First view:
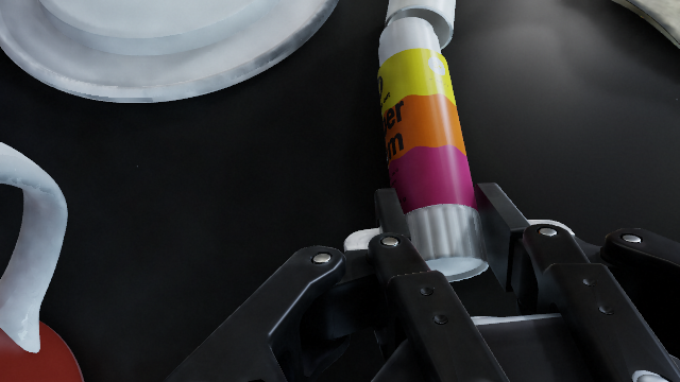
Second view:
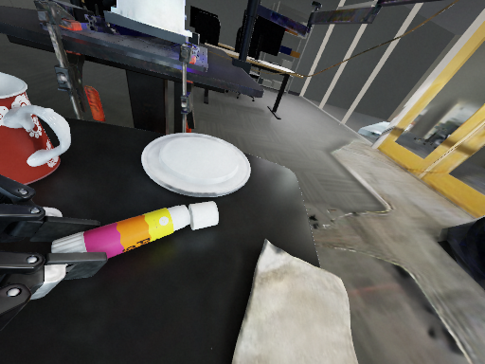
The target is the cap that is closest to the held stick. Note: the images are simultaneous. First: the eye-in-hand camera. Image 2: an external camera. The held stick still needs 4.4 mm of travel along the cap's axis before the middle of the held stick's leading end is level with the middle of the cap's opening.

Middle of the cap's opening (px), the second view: (190, 217)
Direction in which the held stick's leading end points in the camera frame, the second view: [0.75, -0.21, 0.62]

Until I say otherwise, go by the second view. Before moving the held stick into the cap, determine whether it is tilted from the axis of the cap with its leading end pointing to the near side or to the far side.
Far side
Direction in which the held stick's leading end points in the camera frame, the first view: [-0.06, -0.89, 0.46]

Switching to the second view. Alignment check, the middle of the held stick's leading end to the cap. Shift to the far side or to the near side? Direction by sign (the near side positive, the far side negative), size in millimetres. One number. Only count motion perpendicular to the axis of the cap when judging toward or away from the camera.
2.2
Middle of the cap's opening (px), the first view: (417, 32)
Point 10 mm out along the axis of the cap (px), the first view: (415, 49)
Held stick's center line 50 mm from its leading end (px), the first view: (421, 131)
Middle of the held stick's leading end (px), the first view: (406, 37)
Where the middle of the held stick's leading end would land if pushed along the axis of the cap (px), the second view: (190, 213)
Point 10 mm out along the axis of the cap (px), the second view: (182, 218)
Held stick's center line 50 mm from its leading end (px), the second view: (139, 230)
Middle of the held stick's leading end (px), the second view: (186, 214)
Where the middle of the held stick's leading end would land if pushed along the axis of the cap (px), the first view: (407, 30)

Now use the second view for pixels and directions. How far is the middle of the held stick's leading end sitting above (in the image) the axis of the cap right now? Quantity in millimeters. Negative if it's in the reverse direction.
4.2

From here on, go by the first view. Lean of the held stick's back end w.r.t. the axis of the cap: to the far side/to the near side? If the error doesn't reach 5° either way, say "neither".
neither
